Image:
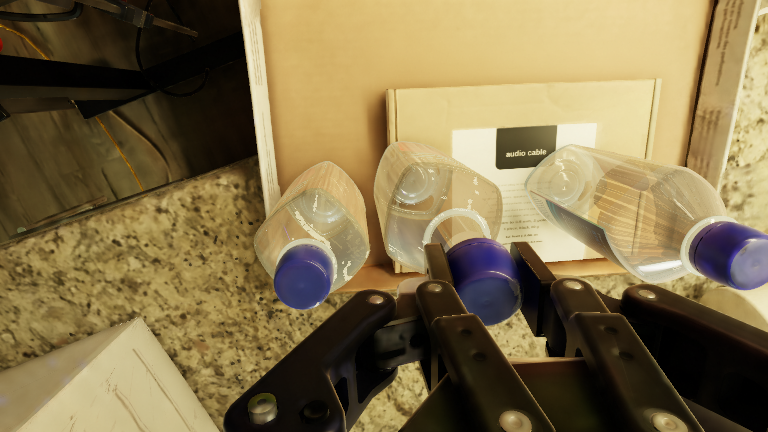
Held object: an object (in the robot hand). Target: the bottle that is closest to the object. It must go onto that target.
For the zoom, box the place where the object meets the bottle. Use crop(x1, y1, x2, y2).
crop(420, 210, 530, 320)
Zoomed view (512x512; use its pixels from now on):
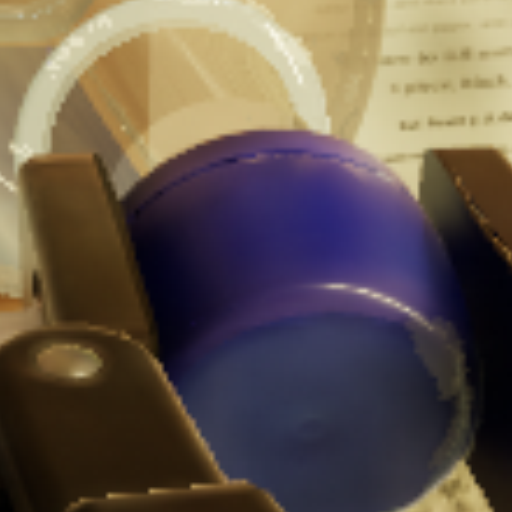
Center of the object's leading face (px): (256, 257)
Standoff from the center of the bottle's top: 11 mm
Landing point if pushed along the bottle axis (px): (222, 211)
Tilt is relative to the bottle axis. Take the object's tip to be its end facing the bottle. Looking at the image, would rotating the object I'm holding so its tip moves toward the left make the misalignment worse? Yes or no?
No
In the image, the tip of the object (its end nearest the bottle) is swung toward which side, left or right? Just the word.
right
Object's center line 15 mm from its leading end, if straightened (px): (310, 331)
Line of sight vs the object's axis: 41 degrees
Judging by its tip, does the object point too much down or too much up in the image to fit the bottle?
up
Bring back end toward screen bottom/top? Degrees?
Toward screen top, 15°
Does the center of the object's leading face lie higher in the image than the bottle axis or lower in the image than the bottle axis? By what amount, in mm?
0 mm
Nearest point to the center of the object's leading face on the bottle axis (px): (254, 259)
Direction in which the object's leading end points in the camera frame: [-0.01, -0.53, 0.85]
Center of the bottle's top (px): (221, 213)
